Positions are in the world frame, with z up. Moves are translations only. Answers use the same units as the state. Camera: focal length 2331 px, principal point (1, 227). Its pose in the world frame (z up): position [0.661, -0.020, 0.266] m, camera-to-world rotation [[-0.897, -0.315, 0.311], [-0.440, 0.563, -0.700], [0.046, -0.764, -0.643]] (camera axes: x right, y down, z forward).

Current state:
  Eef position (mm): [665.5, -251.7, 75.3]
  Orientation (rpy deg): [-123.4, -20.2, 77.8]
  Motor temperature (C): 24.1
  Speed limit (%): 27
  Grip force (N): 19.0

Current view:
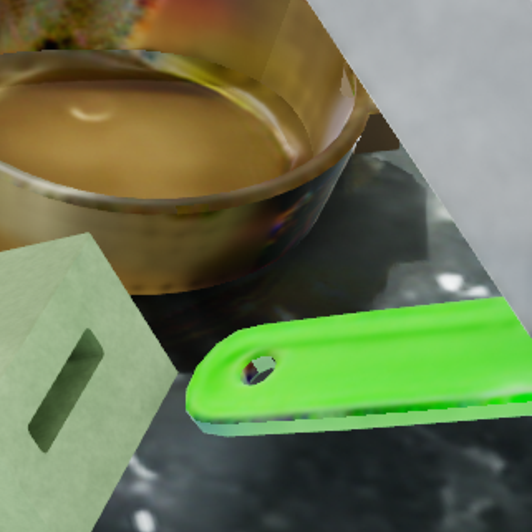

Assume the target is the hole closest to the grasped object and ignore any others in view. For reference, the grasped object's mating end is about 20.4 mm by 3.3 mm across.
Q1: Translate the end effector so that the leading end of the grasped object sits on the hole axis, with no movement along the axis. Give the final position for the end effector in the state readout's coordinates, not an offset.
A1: [670.7, -241.6, 82.8]
